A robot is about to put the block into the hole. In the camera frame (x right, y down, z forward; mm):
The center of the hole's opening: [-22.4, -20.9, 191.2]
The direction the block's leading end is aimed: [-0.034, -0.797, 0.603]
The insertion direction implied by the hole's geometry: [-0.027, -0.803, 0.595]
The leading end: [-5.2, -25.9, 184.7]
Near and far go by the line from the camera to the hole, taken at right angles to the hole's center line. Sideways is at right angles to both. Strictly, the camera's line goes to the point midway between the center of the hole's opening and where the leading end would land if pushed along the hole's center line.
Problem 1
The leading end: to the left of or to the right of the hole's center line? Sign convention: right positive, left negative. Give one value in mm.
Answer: 16.6

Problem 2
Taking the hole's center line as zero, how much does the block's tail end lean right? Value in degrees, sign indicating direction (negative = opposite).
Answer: 0

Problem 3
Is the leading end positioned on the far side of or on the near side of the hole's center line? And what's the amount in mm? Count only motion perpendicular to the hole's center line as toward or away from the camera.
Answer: 9.5 mm to the near side

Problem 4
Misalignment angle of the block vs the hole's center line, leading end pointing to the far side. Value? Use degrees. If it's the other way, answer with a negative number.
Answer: 1
